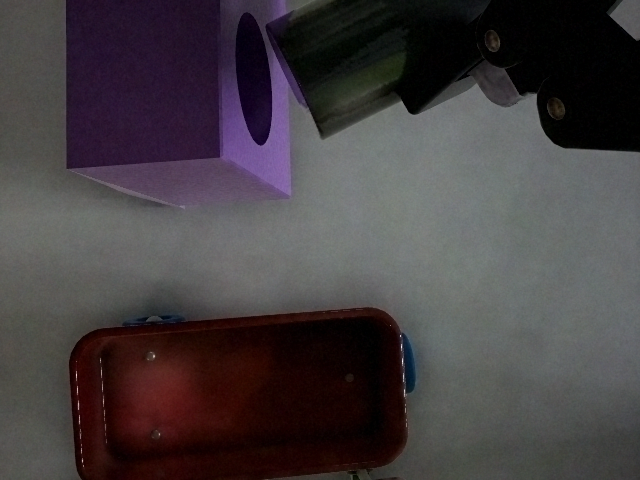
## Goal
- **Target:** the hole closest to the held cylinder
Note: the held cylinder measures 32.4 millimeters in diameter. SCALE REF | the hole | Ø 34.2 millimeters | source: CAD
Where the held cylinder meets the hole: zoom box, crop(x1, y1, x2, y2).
crop(160, 0, 500, 340)
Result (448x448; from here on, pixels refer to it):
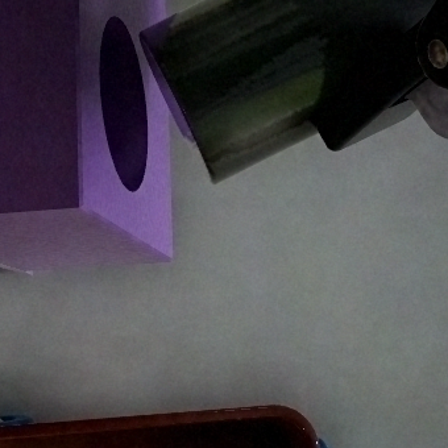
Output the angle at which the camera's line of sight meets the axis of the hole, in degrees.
75 degrees
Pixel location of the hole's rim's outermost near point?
[101, 107]
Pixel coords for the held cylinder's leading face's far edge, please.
[173, 118]
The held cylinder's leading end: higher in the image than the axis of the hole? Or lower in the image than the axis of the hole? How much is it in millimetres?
lower, 2.0 mm
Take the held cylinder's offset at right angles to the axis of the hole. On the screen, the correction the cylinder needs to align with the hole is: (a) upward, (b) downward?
(a) upward
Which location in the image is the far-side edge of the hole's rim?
[146, 104]
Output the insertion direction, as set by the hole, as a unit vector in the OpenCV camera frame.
[-0.98, 0.05, 0.19]
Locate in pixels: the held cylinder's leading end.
[175, 111]
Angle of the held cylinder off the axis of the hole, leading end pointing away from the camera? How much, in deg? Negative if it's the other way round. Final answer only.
-16
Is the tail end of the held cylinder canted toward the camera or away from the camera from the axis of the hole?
away
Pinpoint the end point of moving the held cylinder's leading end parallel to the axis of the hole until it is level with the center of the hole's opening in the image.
[122, 116]
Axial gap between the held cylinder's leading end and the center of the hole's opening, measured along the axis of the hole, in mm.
10.6 mm
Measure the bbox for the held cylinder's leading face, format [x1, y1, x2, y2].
[137, 32, 212, 186]
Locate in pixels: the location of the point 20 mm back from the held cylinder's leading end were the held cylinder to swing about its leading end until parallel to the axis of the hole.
[277, 101]
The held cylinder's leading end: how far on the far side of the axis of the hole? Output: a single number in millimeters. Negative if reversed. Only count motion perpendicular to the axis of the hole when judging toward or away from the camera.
-3.1
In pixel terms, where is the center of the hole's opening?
[125, 105]
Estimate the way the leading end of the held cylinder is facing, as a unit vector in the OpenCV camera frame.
[-0.89, 0.45, 0.00]
